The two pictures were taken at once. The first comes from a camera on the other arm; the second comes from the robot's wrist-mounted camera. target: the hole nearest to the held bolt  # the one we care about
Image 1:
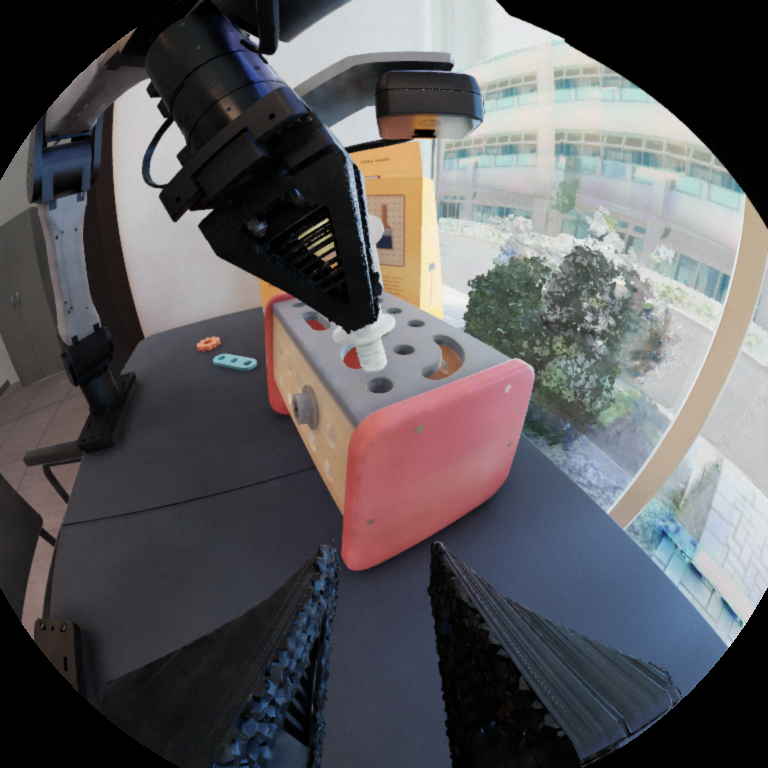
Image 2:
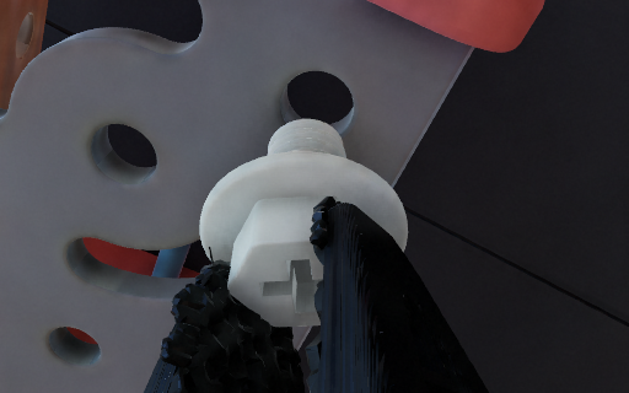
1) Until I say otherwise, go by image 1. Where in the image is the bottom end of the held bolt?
[375, 367]
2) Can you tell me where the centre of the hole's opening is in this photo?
[379, 385]
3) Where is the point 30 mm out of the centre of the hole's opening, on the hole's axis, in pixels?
[379, 337]
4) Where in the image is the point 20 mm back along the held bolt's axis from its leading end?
[366, 335]
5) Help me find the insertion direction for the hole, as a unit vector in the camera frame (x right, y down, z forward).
[-0.01, 0.83, 0.56]
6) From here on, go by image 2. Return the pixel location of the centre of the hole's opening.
[316, 107]
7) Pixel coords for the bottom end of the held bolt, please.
[307, 143]
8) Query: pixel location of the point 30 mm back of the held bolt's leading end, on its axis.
[303, 259]
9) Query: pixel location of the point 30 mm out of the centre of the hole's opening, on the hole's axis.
[293, 175]
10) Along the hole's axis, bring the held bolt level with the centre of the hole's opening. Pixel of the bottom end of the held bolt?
[314, 122]
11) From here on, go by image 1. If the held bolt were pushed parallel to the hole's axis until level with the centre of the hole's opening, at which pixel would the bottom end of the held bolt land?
[375, 382]
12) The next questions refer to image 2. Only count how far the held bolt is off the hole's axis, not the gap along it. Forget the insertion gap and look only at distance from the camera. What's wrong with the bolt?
Too far from the camera.
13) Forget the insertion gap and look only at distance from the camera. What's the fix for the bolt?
Move it toward the camera.
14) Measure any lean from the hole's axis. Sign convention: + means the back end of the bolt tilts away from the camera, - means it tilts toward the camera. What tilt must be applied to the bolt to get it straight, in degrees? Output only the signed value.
-9.7
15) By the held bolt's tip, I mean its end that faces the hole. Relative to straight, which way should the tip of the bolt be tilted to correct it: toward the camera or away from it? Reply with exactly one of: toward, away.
away
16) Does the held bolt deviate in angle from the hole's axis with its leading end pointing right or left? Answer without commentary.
left
